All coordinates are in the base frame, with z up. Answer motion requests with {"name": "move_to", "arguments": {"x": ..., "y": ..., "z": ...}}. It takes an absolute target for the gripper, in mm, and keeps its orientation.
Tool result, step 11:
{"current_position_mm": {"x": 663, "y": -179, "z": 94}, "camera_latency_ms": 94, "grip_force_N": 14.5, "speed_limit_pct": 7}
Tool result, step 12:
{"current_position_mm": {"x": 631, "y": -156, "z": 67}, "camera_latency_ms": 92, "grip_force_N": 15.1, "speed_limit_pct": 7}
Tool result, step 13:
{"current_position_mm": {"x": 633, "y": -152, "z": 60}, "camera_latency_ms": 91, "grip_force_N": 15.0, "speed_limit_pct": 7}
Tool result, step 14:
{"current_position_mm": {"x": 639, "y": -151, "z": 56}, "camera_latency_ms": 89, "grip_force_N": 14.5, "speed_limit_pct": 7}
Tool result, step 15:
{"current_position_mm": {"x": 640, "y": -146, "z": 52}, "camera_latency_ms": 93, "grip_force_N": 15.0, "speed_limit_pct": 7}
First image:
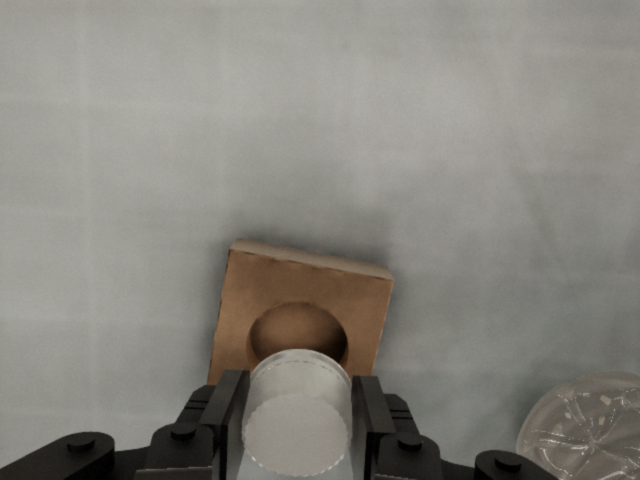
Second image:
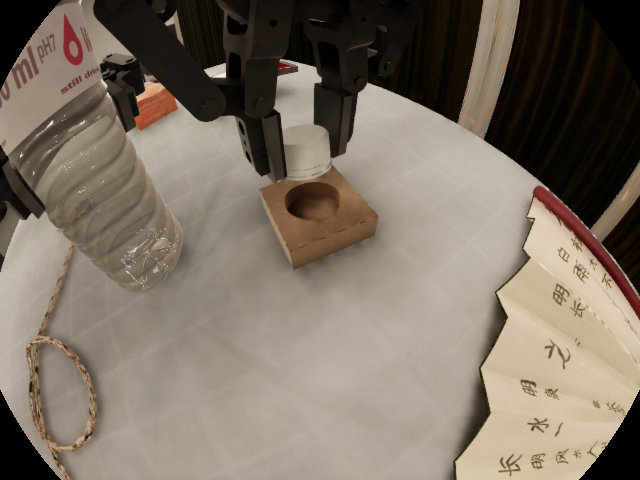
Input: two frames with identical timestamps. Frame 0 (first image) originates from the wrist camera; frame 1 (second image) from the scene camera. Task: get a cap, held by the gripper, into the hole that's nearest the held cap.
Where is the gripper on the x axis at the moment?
640
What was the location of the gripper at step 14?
{"x": 639, "y": -151, "z": 56}
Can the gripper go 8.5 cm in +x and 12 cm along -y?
{"name": "move_to", "arguments": {"x": 725, "y": -266, "z": 52}}
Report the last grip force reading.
15.0 N
